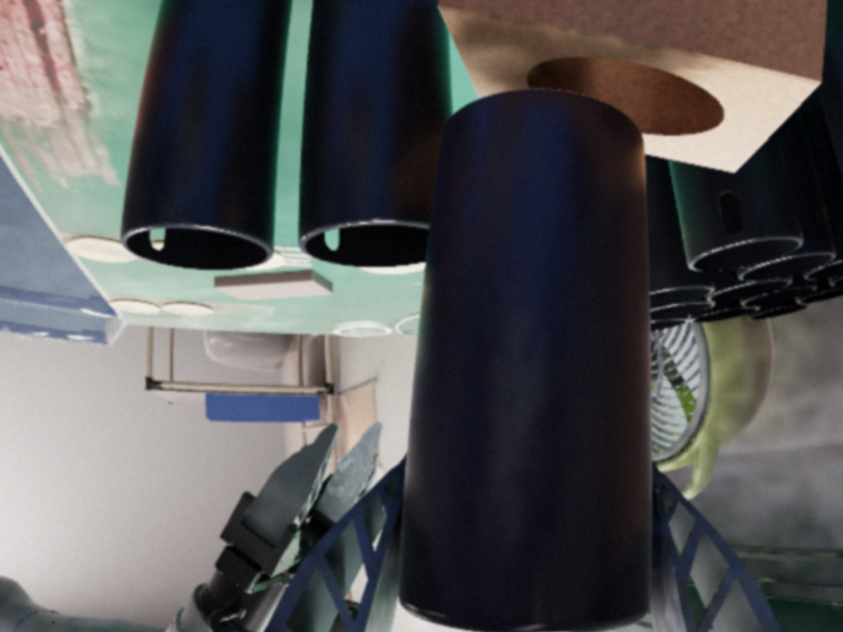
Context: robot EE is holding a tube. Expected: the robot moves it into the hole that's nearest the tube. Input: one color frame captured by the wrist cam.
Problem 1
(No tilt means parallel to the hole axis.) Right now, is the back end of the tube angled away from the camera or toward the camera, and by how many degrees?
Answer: Toward the camera, 17 degrees
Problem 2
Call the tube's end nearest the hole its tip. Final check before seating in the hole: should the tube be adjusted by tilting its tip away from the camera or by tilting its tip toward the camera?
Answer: It should be adjusted by tilting its tip 17° toward the camera.
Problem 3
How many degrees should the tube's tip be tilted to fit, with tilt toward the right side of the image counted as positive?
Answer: 10°
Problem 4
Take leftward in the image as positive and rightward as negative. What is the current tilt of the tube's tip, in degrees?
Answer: 10°
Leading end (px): (542, 146)
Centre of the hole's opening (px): (624, 100)
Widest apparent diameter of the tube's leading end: 202 px
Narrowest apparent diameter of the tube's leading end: 105 px
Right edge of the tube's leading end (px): (642, 152)
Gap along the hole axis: 16.4 mm
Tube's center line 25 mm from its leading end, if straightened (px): (520, 241)
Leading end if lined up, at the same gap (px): (612, 160)
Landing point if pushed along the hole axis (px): (556, 87)
